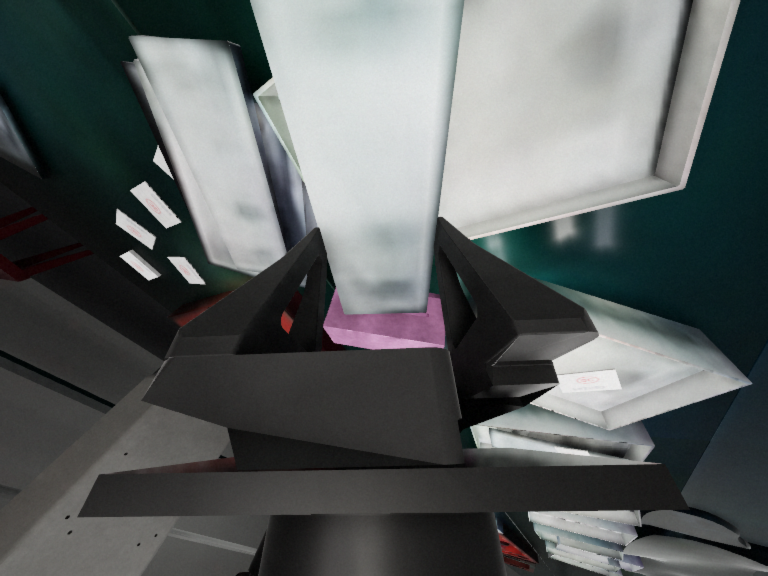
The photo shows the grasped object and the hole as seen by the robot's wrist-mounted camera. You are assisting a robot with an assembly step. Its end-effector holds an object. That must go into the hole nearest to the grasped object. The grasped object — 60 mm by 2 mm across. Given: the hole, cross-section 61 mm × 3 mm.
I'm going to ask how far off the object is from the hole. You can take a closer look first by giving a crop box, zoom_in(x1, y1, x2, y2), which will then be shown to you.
zoom_in(90, 0, 510, 420)
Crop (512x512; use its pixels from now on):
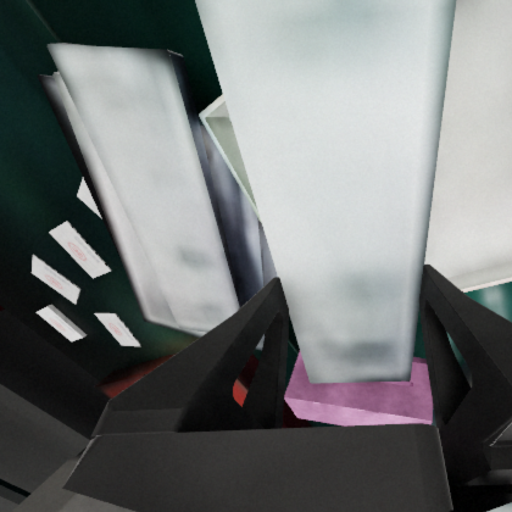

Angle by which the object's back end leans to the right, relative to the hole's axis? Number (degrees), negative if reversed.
-1.1

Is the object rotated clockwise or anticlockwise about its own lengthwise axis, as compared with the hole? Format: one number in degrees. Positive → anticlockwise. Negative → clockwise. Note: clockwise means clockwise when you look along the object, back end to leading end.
9.8

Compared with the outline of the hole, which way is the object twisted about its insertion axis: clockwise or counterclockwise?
It's twisted counterclockwise.

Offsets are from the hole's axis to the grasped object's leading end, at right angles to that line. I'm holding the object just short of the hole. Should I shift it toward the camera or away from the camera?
I should shift it away from the camera.

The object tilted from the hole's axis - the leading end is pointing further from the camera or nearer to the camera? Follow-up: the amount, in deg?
nearer, 12.6 degrees
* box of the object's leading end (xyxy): [310, 378, 410, 383]
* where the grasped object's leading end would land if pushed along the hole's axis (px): [360, 385]
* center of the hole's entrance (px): [364, 377]
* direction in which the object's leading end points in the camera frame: [0.06, 0.69, 0.72]
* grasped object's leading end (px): [359, 381]
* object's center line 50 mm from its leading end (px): [353, 315]
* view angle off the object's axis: 37.9 degrees

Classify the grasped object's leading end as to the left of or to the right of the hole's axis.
left

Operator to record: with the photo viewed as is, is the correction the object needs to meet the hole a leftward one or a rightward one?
Rightward
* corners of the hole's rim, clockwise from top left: [317, 368], [413, 382], [412, 386], [316, 372]
